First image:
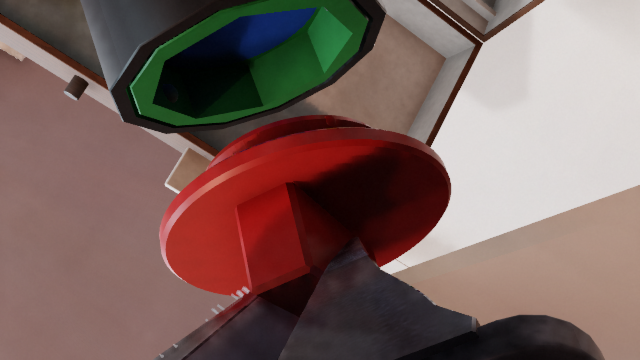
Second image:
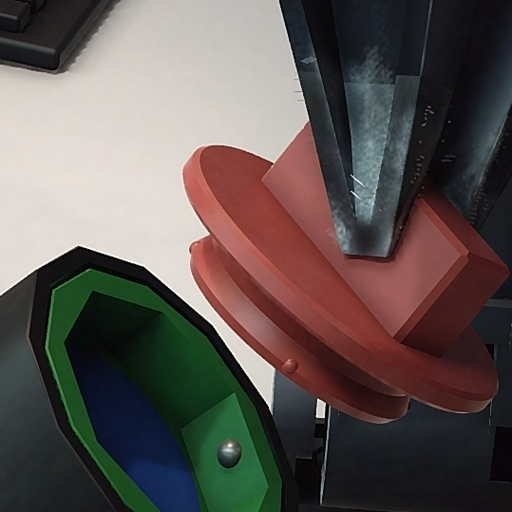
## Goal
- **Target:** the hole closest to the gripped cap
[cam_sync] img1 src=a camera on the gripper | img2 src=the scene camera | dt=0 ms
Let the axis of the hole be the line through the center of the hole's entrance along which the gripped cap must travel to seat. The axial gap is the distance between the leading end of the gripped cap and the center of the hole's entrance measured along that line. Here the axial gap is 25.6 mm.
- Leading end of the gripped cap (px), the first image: [296, 175]
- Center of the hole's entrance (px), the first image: [253, 68]
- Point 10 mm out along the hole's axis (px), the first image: [269, 109]
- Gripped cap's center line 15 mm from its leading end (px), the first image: [312, 237]
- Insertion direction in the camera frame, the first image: [-0.35, -0.90, 0.24]
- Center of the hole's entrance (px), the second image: [168, 416]
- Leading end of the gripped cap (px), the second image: [292, 336]
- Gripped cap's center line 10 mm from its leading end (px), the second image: [333, 286]
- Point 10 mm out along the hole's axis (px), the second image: [215, 384]
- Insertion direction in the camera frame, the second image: [-0.71, 0.52, 0.48]
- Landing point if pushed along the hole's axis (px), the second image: [170, 420]
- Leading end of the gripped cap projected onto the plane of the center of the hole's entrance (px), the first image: [256, 68]
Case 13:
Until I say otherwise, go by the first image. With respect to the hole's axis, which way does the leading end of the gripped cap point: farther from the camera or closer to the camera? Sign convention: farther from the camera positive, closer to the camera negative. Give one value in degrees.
18
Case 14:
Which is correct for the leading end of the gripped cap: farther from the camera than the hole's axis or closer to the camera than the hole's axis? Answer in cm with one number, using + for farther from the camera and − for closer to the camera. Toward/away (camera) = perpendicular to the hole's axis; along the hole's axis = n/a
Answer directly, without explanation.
0.05
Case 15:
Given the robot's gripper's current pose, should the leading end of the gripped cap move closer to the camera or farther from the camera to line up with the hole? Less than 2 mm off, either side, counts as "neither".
neither
